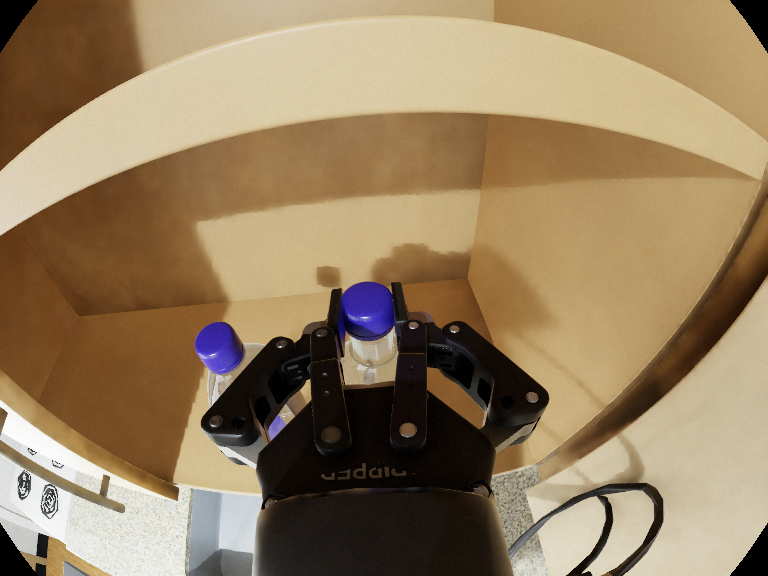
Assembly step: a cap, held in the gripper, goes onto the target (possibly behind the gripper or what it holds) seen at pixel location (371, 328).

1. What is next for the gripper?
Shift the cap 5 mm nearer to the camera. Then guide it straight on.

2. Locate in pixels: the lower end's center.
(369, 320)

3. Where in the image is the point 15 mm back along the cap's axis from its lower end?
(366, 303)

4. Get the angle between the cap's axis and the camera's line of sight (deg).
41 deg

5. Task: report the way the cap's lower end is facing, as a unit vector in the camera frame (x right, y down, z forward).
[0.05, 0.73, 0.68]

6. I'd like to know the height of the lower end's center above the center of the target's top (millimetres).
2 mm

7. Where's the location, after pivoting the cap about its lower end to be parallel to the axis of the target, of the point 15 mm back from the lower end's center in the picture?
(367, 303)

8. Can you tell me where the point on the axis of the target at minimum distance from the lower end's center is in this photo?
(371, 326)

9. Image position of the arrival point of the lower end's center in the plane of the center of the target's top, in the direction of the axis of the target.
(369, 322)
